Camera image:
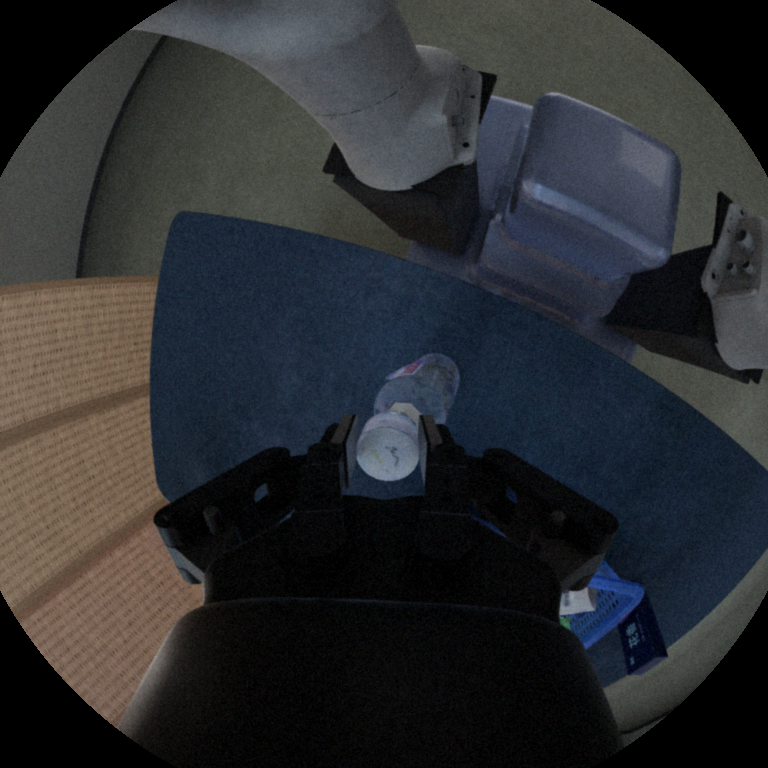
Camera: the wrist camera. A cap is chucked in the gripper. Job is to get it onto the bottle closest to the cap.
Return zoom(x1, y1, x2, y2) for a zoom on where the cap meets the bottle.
zoom(340, 400, 440, 500)
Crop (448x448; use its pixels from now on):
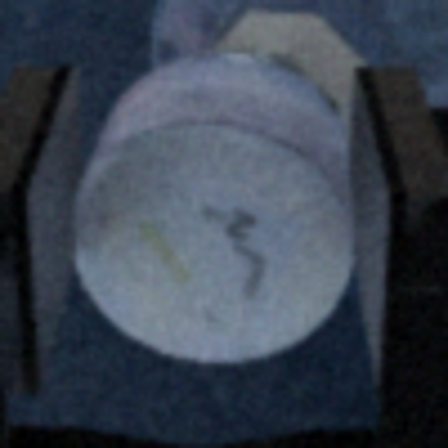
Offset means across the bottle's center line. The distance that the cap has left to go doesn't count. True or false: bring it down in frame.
True
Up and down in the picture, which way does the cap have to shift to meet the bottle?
Down
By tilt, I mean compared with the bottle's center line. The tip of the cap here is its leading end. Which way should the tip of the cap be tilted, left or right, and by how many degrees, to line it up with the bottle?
Right, 12 degrees
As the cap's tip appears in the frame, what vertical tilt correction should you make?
Tip tilted down
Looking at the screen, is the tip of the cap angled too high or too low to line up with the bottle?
Too high
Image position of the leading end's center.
[226, 166]
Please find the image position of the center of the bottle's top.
[250, 138]
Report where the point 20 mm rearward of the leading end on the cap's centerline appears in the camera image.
[211, 245]
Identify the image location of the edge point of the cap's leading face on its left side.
[100, 162]
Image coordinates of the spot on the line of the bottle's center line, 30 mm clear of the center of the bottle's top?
[180, 230]
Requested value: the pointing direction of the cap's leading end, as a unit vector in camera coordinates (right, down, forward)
[0.11, -0.29, 0.95]
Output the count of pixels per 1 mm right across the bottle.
7.0
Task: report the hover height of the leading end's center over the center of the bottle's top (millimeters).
13.9 mm
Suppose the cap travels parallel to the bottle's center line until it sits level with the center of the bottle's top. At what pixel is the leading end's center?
[256, 128]
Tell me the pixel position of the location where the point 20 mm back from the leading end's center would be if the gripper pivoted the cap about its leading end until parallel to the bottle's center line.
[176, 232]
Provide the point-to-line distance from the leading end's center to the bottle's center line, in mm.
1.8 mm
